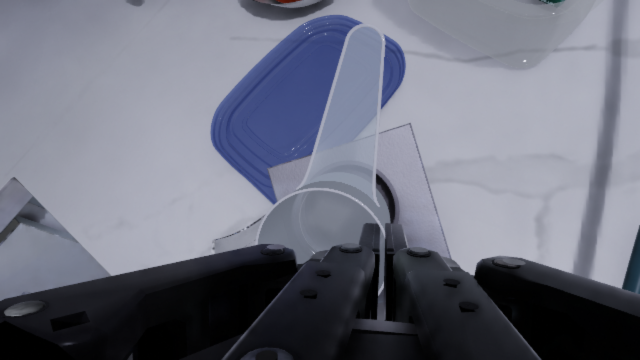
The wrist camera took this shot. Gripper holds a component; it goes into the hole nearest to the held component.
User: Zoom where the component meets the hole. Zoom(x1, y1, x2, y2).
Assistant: zoom(270, 150, 440, 320)
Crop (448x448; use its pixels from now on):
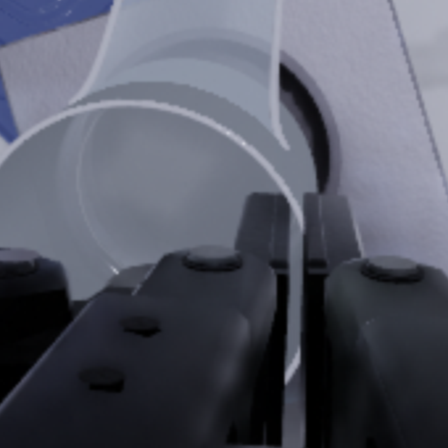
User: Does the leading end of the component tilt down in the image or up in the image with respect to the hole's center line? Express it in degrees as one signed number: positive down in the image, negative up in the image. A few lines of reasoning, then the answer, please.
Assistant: Leading end at [185, 184]
30 mm back along its center line: [156, 237]
If it were straight, that would be at [155, 217]
The difference has a component of 20.1 px down in the image
At about 6.77 px/mm, that's 20.1 / 6.77 = 3.0 mm
Its back end leans asin(3.0 / 30) = 6° that way, so its leading end points up in the image
Final answer: -6
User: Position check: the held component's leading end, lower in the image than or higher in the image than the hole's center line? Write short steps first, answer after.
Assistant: Leading end at [185, 184], hole at [208, 158]
Gap along the axis ≈ 22.0 mm
Pushed straight in, it lands at [202, 166]
Its miss has a component of 8.3 px down in the image
Scale that way ≈ 5.1 px/mm
Offset = 8.3 / 5.1 = 1.6 mm
Final answer: lower
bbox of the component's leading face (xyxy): [62, 58, 314, 305]
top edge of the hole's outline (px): [208, 38]
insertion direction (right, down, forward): [0.20, -0.06, 0.98]
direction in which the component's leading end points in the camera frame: [0.19, -0.16, 0.97]
